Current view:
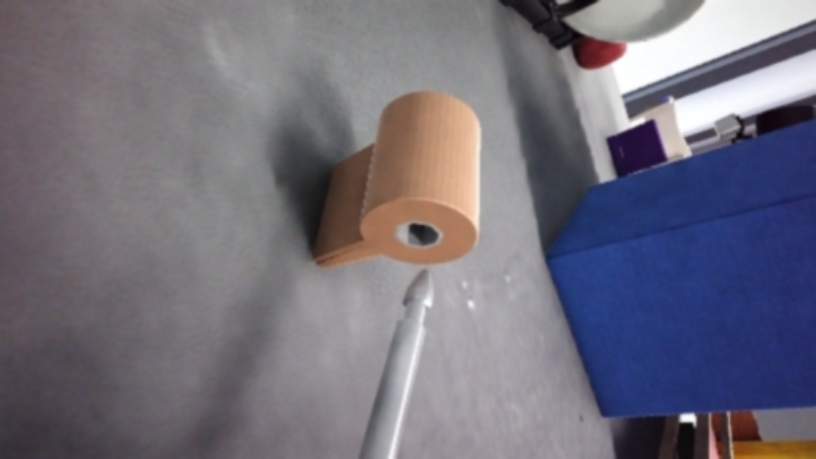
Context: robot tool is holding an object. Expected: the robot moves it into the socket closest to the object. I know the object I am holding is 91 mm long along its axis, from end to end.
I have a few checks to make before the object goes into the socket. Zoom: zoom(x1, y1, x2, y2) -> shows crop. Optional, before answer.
zoom(290, 150, 530, 390)
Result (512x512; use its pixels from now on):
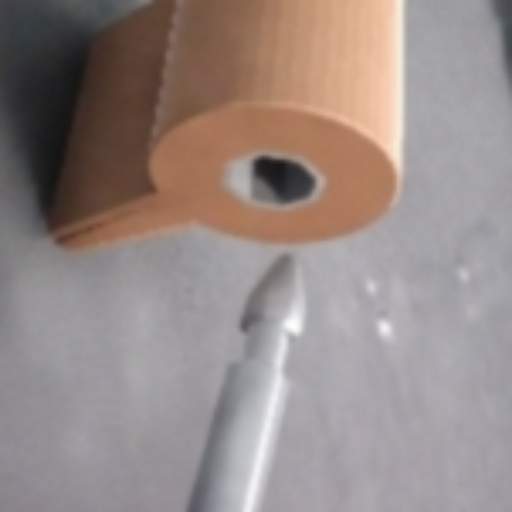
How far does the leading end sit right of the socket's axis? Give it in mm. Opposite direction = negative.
+2.7
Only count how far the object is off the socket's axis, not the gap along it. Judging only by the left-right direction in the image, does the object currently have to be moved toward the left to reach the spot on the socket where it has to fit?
Yes
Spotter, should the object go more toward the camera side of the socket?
Yes
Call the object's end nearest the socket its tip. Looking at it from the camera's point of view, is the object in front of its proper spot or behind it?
behind
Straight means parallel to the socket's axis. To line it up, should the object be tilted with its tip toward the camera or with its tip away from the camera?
Tilt it 10.4° with its tip toward the camera.
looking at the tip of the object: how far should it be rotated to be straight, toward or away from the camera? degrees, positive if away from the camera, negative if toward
-10.4°
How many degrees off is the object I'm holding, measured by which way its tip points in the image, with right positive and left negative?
7.6°
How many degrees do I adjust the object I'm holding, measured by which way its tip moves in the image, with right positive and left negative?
-7.6°
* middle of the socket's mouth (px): [272, 181]
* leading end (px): [287, 259]
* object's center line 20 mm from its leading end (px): [251, 399]
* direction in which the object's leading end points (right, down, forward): [0.22, -0.70, 0.68]
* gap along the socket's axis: 10.0 mm
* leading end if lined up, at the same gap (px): [266, 250]
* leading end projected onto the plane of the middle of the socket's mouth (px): [293, 191]
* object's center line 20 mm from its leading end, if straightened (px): [274, 417]
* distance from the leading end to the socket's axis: 3.2 mm
